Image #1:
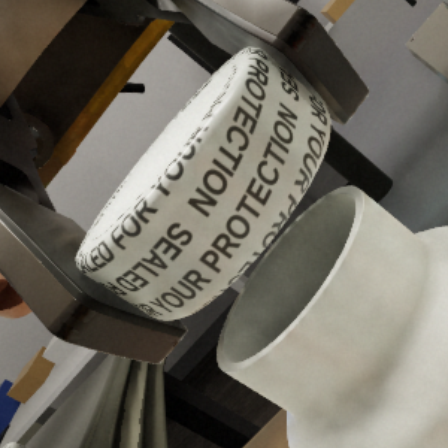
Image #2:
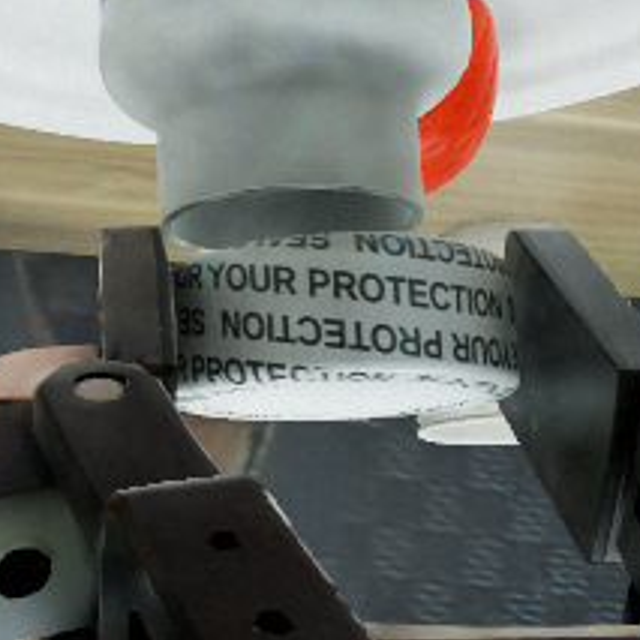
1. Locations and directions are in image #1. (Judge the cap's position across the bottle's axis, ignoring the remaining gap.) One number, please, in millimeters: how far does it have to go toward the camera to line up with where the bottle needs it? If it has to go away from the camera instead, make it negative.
+8 mm

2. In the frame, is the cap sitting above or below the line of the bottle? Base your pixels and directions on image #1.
Above

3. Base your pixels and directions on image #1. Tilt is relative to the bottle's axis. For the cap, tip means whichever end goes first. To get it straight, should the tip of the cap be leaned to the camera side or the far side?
Lean it 2° to the camera side.

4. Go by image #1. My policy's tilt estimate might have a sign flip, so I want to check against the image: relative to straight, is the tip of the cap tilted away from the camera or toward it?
The tip is tilted away from the camera.
